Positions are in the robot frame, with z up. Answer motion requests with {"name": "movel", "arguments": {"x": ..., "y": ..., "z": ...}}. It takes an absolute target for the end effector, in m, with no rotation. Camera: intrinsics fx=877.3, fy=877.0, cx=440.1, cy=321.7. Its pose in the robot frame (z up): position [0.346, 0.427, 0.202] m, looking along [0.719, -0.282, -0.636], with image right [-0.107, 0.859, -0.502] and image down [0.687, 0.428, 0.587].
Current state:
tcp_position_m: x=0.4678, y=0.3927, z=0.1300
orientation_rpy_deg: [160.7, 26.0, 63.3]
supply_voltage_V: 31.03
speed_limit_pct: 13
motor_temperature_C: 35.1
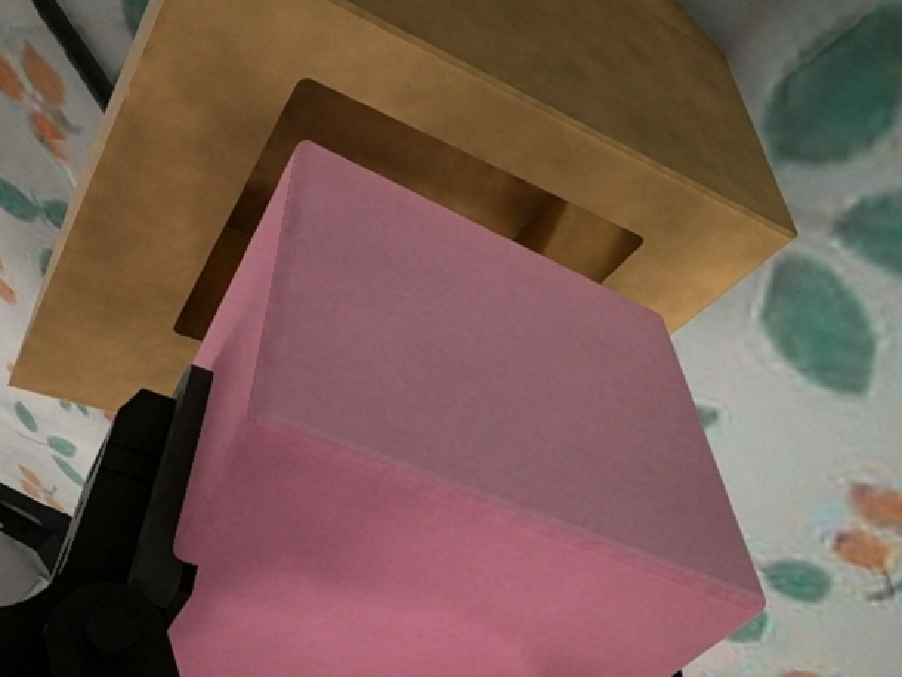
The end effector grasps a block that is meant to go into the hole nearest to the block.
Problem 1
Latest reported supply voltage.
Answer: 31.03 V

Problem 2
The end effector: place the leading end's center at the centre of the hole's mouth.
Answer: {"name": "movel", "arguments": {"x": 0.4667, "y": 0.3809, "z": 0.1135}}

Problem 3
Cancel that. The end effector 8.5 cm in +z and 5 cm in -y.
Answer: {"name": "movel", "arguments": {"x": 0.4678, "y": 0.3427, "z": 0.2150}}
